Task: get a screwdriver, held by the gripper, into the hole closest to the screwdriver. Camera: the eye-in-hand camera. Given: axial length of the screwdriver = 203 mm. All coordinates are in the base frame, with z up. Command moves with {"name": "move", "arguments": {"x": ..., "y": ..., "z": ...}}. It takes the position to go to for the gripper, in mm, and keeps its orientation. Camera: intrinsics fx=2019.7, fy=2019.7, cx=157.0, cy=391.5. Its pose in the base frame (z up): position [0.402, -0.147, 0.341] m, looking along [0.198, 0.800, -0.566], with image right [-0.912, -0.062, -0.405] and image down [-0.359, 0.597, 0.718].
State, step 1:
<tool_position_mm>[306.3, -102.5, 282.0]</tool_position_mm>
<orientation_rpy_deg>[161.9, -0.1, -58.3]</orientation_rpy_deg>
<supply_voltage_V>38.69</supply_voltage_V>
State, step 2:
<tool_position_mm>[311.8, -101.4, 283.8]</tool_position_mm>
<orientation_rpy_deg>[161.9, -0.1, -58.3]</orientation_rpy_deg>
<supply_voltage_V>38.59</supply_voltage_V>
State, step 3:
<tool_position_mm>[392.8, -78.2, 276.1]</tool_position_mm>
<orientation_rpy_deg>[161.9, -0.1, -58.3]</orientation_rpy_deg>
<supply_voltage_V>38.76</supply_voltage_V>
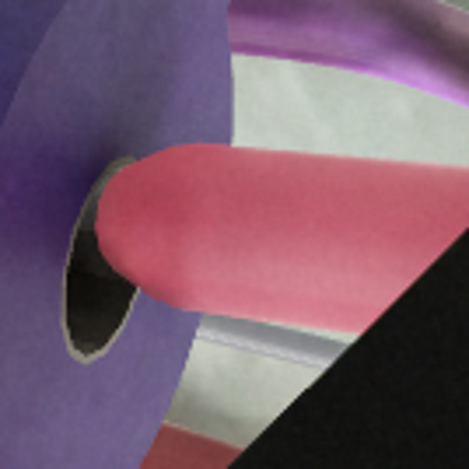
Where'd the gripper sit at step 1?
[306.3, -102.5, 282.0]
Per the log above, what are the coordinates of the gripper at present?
[392.8, -78.2, 276.1]
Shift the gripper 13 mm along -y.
{"name": "move", "arguments": {"x": 392.8, "y": -91.2, "z": 276.1}}
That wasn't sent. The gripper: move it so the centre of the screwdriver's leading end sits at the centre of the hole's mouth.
{"name": "move", "arguments": {"x": 393.8, "y": -75.5, "z": 277.8}}
